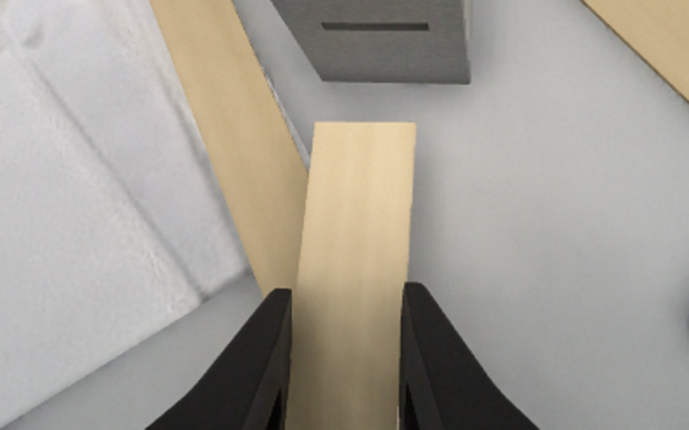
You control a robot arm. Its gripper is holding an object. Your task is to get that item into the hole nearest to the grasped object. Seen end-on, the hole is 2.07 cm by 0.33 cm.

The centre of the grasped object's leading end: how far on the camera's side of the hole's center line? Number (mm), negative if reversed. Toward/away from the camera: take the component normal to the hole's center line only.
-2
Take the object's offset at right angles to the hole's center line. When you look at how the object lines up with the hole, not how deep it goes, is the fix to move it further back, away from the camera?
No
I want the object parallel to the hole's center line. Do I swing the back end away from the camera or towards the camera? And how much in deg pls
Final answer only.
0°
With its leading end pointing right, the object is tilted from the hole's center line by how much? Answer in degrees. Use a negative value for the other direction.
0
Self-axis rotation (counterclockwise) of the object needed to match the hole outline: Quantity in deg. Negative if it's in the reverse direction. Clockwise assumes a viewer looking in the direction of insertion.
-4
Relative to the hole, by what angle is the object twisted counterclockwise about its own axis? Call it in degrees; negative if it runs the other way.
4
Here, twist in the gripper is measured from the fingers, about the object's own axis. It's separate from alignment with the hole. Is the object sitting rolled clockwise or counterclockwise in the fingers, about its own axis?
Counterclockwise
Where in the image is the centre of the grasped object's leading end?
(365, 123)
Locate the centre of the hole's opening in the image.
(375, 26)
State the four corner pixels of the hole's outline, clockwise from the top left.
(320, 23), (428, 23), (429, 30), (324, 30)
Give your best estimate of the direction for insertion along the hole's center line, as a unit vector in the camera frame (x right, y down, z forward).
[0.09, -0.94, 0.34]
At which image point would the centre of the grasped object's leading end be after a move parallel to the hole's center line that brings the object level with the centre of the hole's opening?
(373, 30)
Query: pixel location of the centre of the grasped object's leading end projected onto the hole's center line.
(366, 120)
